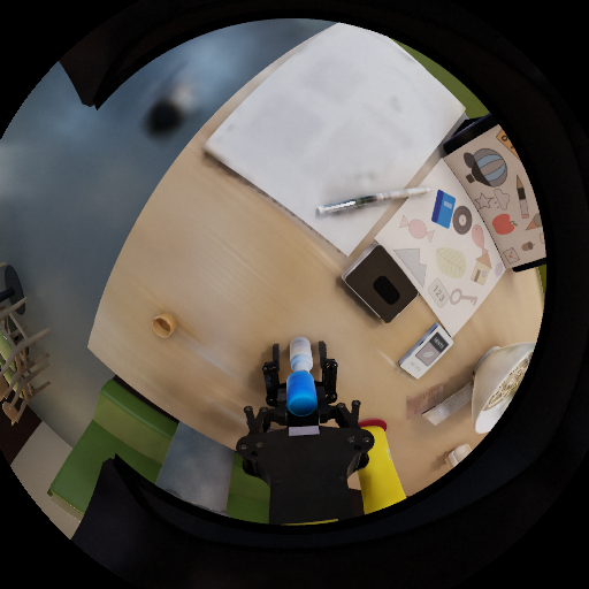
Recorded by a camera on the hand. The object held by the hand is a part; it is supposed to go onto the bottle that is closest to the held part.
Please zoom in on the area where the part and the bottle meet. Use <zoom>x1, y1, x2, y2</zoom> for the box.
<zoom>230, 300, 350, 420</zoom>
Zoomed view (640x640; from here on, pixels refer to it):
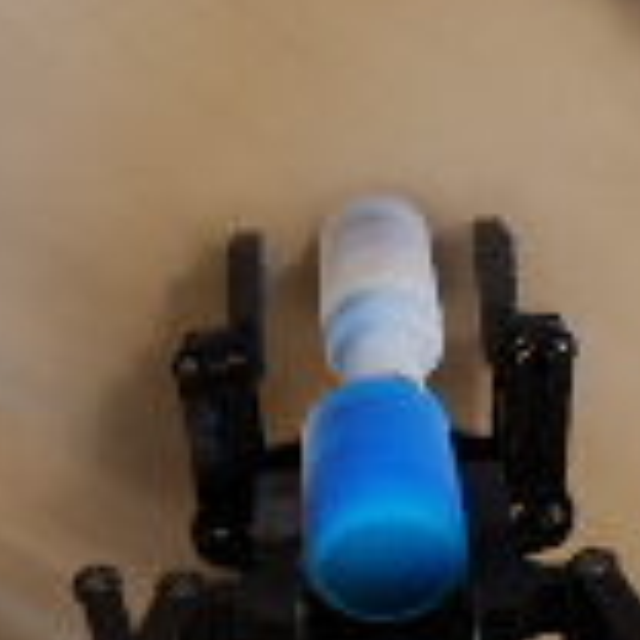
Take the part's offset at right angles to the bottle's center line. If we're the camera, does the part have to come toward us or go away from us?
away from us
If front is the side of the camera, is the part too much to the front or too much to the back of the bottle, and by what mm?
Too much to the front, 16 mm.
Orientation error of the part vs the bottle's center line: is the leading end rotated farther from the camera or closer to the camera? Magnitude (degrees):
8° farther
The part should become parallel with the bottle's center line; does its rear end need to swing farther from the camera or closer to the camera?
farther
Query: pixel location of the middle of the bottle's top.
x=387, y=396
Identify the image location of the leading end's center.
x=375, y=436
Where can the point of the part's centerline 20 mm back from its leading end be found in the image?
x=380, y=502
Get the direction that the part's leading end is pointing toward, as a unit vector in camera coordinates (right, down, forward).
[-0.02, -0.21, 0.98]
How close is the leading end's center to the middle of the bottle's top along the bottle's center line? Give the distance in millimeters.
30 mm
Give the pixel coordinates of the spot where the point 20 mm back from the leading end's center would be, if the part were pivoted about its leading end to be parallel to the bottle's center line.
x=381, y=515
